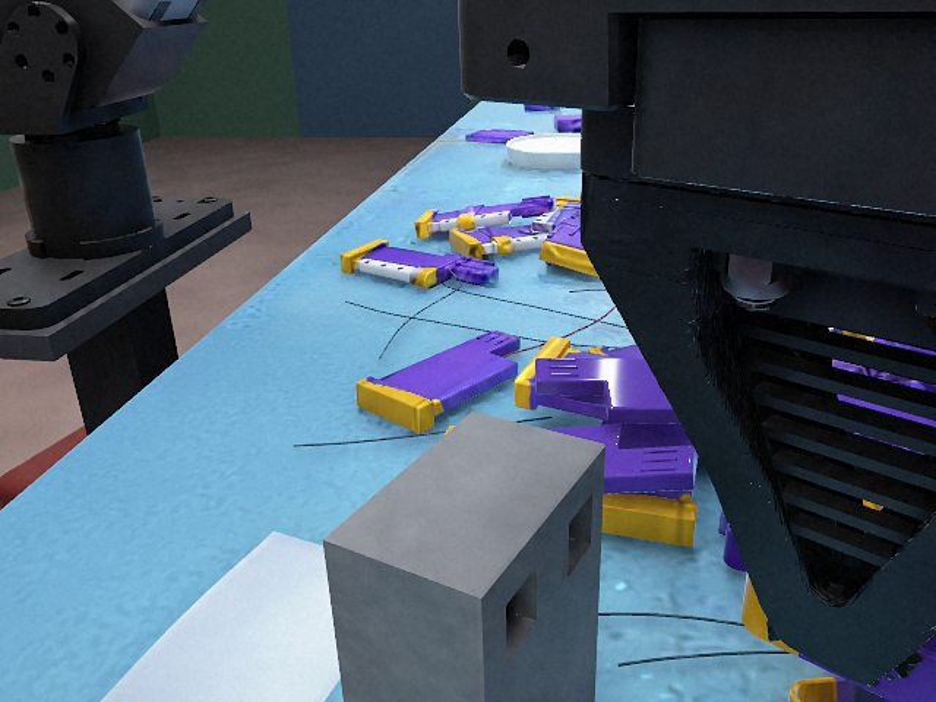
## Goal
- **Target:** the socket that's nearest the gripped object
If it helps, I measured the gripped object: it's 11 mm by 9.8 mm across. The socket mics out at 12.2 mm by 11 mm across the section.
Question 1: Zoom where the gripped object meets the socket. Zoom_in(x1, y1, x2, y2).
zoom_in(386, 152, 936, 702)
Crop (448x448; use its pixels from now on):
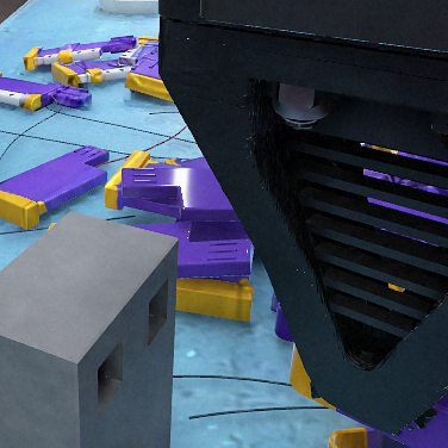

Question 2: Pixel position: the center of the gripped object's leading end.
[294, 351]

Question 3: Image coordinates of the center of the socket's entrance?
[158, 311]

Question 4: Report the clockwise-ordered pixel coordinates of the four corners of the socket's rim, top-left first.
[168, 277], [166, 319], [148, 346], [149, 302]

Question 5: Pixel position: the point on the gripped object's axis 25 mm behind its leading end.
[426, 410]

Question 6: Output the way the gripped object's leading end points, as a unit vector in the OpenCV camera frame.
[-0.76, -0.26, 0.60]

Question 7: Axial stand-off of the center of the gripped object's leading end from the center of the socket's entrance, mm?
31 mm

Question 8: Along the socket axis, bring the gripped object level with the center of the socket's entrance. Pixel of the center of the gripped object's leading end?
[153, 308]

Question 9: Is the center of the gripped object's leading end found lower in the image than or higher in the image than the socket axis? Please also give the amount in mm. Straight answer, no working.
0 mm

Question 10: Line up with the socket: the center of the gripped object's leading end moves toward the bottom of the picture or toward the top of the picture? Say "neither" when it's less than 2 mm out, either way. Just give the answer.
neither

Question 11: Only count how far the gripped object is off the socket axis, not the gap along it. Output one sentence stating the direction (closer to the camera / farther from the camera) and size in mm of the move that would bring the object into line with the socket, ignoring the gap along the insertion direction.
Move it 4 mm farther from the camera.

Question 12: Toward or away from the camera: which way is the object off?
Toward the camera

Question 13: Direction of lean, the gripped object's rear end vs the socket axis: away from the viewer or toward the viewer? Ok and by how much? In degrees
Toward, 8°

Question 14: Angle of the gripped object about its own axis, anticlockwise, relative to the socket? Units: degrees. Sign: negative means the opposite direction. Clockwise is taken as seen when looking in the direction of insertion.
0

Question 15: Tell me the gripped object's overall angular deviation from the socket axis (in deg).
11°
